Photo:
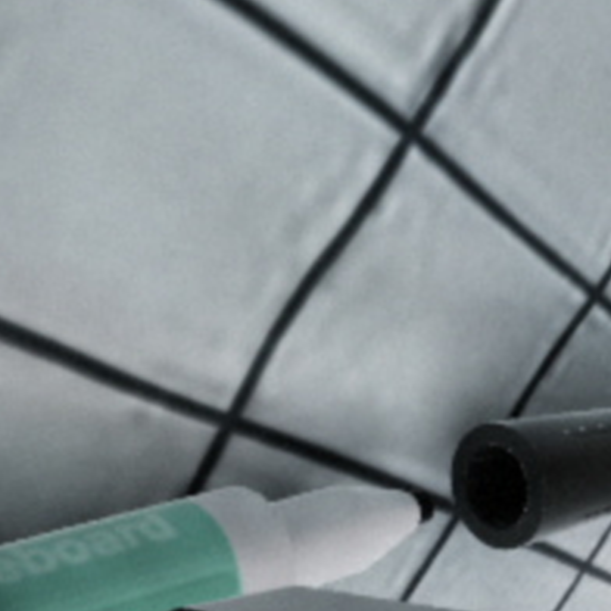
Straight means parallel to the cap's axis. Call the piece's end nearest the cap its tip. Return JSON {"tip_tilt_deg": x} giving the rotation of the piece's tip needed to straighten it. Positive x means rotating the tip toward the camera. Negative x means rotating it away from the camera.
{"tip_tilt_deg": 3}
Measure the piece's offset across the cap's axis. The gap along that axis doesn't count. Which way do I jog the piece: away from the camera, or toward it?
toward
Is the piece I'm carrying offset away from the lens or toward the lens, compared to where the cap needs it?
It's offset away from the lens.
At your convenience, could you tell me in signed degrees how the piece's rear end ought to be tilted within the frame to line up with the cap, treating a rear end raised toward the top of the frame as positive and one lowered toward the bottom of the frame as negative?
+2°
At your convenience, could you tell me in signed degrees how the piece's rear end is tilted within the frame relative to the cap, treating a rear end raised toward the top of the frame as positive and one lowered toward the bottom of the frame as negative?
-2°
